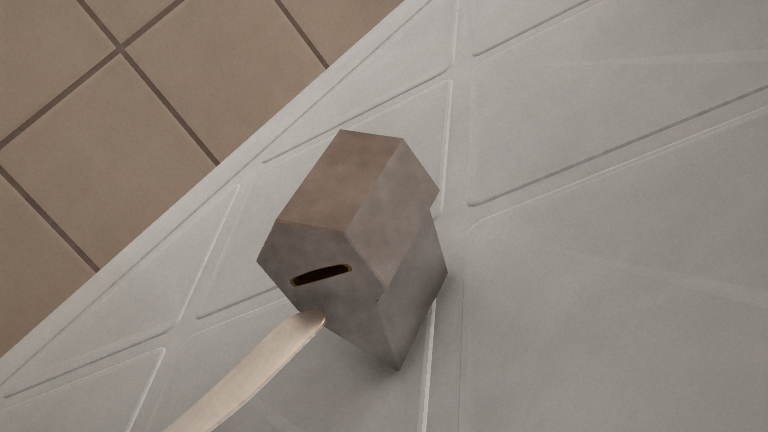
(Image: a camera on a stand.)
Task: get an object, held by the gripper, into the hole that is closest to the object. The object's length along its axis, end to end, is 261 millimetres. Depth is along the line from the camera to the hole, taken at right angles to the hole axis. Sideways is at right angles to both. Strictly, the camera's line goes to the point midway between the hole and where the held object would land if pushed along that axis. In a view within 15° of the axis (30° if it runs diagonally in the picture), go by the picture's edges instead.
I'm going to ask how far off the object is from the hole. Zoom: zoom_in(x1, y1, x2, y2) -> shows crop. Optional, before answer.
zoom_in(180, 180, 430, 430)
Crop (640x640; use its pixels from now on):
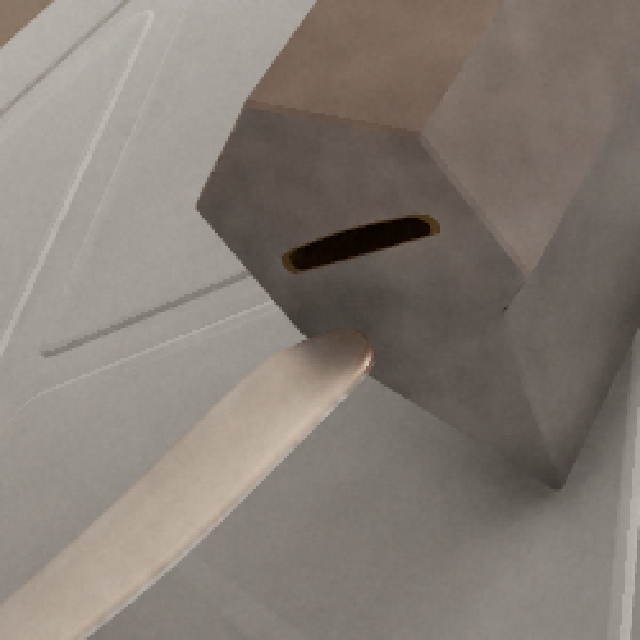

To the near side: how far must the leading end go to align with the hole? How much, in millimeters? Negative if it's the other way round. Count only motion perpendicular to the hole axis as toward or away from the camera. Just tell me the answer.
+1.4

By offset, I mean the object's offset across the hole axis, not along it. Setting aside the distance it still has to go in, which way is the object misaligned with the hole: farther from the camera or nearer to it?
Farther

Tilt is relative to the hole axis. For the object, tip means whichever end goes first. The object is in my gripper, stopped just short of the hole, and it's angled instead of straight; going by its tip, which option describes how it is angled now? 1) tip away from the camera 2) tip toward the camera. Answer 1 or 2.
2

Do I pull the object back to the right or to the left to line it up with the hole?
left

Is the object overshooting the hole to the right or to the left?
right
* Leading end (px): (351, 333)
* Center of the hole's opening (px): (356, 242)
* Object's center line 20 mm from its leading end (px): (190, 481)
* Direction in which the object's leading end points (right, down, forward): [0.62, -0.55, 0.56]
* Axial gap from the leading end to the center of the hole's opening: 7.7 mm
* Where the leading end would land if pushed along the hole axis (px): (388, 273)
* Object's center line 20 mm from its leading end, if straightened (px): (247, 506)
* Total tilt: 16°
